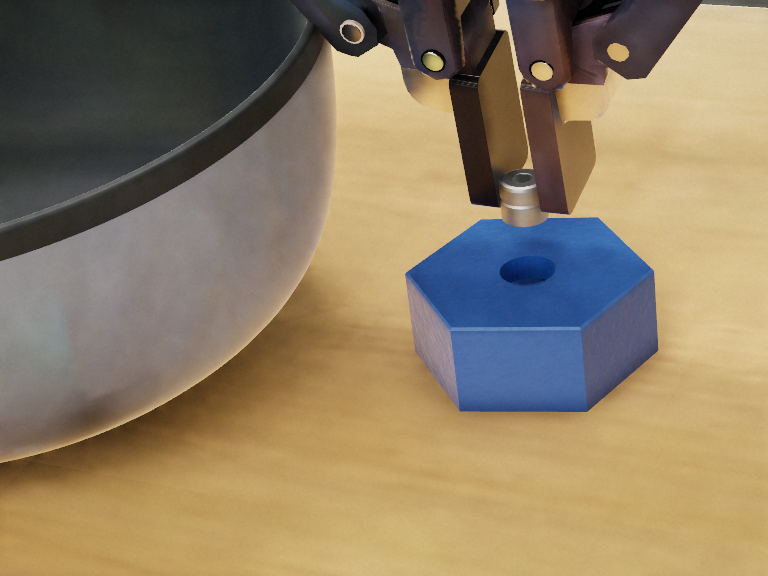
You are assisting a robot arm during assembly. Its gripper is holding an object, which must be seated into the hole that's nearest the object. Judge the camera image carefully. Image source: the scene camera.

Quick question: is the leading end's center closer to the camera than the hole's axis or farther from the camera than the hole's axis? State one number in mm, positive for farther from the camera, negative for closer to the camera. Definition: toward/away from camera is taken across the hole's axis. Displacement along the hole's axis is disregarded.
3
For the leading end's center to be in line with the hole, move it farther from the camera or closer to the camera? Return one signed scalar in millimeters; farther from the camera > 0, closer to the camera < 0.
-3
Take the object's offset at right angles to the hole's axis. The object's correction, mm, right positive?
-1 mm
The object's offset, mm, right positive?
1 mm
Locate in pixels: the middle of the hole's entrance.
[527, 270]
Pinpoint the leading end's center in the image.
[525, 216]
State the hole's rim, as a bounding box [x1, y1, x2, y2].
[499, 256, 555, 284]
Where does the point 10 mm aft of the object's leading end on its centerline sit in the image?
[522, 178]
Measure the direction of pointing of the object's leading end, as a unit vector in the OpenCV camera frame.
[0.10, 0.86, 0.50]
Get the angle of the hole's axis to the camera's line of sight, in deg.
60
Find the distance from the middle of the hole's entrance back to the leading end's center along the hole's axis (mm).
13
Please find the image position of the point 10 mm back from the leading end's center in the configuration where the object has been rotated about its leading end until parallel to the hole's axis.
[521, 178]
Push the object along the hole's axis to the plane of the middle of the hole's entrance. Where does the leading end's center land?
[529, 262]
